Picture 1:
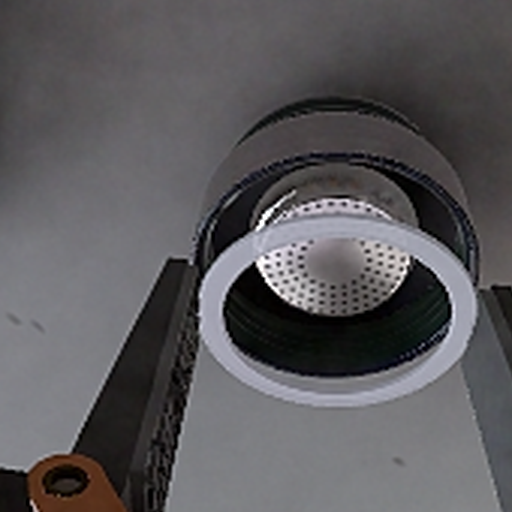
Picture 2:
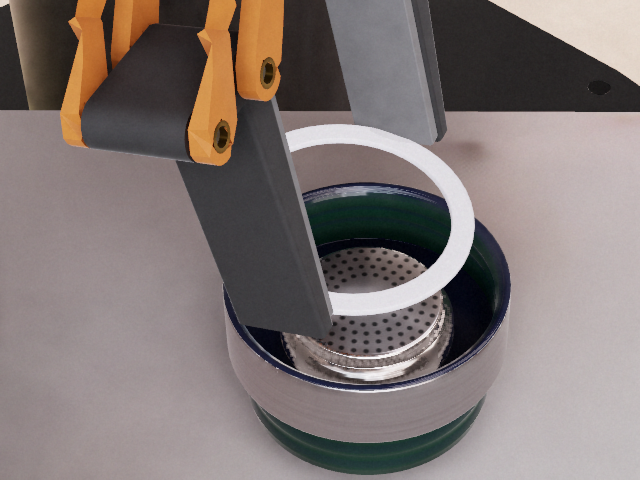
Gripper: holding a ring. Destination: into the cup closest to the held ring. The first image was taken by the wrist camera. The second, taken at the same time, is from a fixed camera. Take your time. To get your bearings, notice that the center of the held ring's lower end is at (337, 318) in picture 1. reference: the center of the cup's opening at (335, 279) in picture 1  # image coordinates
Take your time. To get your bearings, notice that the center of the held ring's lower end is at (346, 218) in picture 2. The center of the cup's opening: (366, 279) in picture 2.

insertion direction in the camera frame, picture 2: [0.02, 0.71, 0.70]

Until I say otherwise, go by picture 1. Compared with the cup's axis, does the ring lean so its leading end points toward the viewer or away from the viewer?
toward

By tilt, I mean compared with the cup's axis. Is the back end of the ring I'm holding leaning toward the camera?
No.
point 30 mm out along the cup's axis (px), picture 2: (365, 186)

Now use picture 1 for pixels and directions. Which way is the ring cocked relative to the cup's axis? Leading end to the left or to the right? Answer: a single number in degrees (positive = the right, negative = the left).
1

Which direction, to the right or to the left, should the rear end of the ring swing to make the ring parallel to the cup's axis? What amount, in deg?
1° right
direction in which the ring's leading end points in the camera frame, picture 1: [0.03, -0.64, 0.77]
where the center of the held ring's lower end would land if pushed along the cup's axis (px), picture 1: (335, 263)

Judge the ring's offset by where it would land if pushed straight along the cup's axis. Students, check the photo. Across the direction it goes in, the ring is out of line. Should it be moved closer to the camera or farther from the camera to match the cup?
Farther

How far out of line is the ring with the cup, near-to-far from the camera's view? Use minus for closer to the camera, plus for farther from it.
-4.7 mm
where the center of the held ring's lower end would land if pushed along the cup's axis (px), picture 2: (347, 275)
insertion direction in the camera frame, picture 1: [0.02, -0.56, 0.83]

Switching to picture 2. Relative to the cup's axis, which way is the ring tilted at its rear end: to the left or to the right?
right

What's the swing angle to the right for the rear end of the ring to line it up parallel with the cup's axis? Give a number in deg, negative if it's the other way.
-5

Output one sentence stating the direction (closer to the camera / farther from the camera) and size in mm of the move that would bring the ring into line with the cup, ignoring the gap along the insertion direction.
Move it 1.4 mm closer to the camera.

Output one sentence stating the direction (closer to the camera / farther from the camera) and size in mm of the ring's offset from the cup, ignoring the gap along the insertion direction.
The ring is 1.4 mm farther from the camera.
